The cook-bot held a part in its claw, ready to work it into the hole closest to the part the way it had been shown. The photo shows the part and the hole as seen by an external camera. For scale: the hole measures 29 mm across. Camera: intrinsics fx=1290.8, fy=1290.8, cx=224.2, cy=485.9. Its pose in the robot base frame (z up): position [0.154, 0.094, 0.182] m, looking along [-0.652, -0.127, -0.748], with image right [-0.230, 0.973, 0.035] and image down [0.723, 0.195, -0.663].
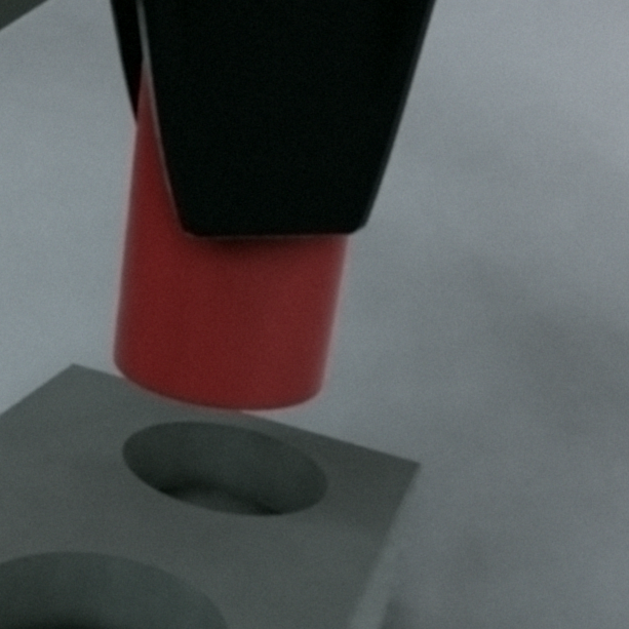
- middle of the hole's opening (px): [226, 465]
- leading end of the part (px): [218, 372]
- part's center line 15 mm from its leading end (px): [233, 260]
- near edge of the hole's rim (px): [218, 511]
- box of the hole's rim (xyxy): [122, 421, 328, 515]
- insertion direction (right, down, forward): [-0.18, 0.89, 0.43]
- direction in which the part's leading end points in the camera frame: [-0.13, 0.90, 0.42]
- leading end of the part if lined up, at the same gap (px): [245, 367]
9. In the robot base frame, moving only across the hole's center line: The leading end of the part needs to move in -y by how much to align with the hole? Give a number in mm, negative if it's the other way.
-2.9
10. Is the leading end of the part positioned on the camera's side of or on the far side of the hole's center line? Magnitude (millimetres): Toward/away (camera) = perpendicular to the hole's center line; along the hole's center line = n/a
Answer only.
camera's side, 3.7 mm
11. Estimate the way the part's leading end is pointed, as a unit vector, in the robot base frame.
[0.41, -0.01, -0.91]
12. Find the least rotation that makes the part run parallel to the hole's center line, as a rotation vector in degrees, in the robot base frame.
[-2, 0, -1]
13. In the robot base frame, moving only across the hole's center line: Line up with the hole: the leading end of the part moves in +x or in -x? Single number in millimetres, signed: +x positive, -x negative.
-3.7
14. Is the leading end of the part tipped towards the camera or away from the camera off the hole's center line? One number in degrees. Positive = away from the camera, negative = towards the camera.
-1
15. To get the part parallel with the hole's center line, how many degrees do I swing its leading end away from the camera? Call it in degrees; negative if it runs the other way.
1
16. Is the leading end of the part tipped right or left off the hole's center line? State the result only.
right
